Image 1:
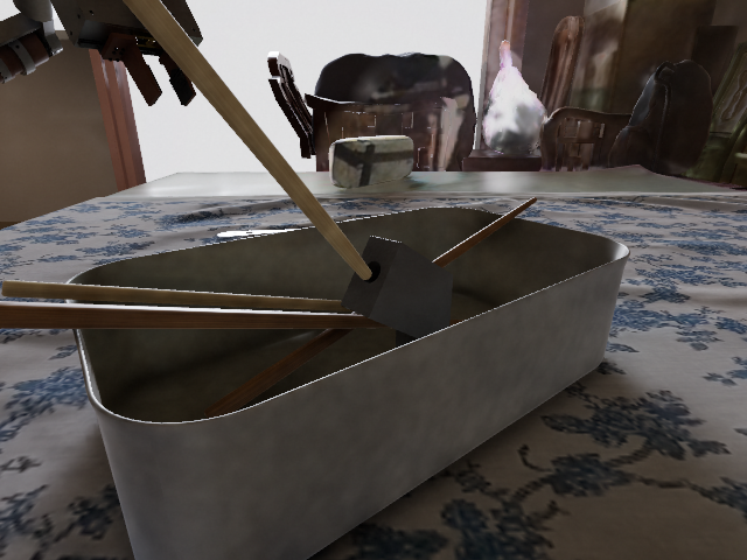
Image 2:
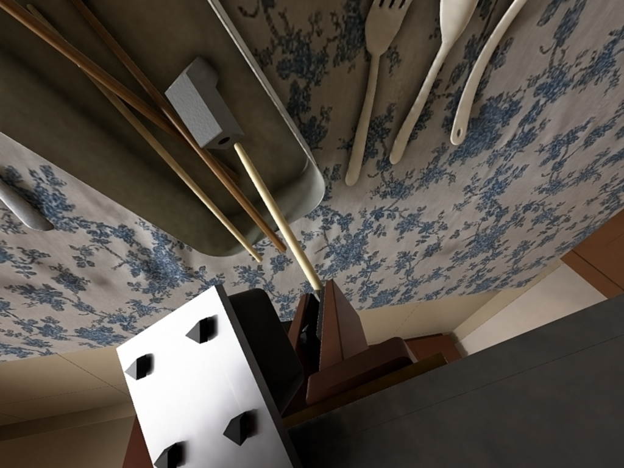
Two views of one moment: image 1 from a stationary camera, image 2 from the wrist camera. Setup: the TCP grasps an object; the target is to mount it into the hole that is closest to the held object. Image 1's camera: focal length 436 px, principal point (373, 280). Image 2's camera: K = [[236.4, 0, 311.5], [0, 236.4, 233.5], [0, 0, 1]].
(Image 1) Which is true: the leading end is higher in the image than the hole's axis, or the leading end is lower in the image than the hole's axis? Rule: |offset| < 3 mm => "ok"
ok
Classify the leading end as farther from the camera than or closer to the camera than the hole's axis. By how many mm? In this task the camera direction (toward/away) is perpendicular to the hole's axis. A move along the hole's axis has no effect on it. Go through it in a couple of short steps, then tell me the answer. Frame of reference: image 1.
Image 1: leading end at (367, 276), hole at (371, 271)
Image 2: leading end at (236, 144), hole at (224, 140)
Let g be the gap along the axis, d the offset away from image 1's camera, and s the offset downward in image 1
s ≈ 1.8 mm
In image 1 it looks 0.5 mm out along the axis: 0.75 g + 0.67 d - 0.01 s = 0.5
In image 2 it looks 5.1 mm across the axis (right is positive): -0.95 d + 0.3 s = 5.1
Solving: g = 5.0 mm, d = -4.8 mm
So: closer, 4.8 mm
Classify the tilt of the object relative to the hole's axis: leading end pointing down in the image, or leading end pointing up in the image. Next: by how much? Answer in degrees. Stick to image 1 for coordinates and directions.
down, 17 degrees
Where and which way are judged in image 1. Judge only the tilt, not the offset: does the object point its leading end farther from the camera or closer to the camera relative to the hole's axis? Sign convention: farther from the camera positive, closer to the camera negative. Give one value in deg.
3
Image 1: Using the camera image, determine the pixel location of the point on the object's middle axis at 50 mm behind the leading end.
(270, 158)
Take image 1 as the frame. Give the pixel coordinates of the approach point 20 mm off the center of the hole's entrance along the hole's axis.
(328, 249)
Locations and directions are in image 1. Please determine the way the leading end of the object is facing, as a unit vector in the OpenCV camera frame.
[0.46, 0.57, 0.68]
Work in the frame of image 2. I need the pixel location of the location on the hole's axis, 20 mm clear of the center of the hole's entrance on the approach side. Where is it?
(243, 171)
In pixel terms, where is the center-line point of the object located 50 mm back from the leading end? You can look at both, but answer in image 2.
(277, 216)
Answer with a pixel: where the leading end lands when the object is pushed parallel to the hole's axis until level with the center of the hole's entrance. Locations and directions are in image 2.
(231, 136)
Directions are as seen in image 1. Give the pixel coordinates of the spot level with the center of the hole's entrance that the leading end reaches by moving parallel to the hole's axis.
(377, 281)
